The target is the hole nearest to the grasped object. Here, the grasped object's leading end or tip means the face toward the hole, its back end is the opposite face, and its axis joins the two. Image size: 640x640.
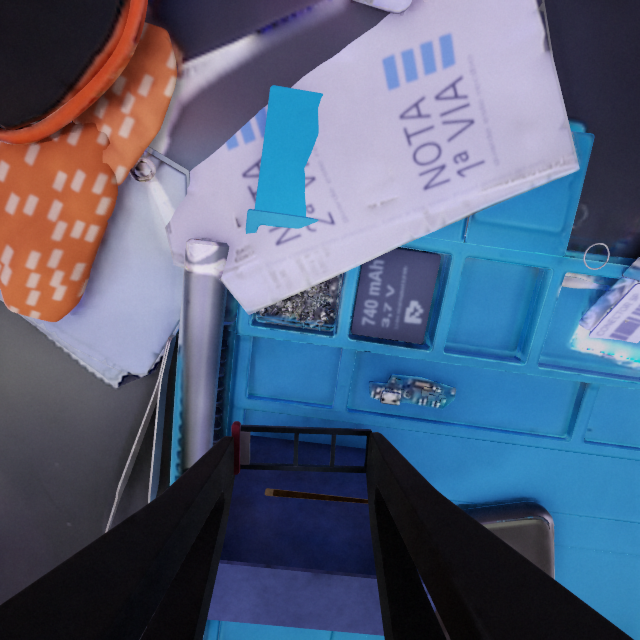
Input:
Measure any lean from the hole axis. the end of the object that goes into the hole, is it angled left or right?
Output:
right
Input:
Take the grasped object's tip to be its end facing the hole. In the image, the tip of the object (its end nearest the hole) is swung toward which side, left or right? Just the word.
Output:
right
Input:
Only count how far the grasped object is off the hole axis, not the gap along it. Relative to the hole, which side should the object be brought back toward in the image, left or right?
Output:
Right
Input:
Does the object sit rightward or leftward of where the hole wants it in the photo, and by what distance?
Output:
Leftward, 11 mm
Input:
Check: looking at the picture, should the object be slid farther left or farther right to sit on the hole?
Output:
Farther right
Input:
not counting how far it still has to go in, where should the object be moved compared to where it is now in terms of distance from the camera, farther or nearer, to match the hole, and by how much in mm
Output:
farther, 23 mm
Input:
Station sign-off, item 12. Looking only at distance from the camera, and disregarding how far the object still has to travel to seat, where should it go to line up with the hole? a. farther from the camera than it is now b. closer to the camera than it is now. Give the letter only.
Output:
a
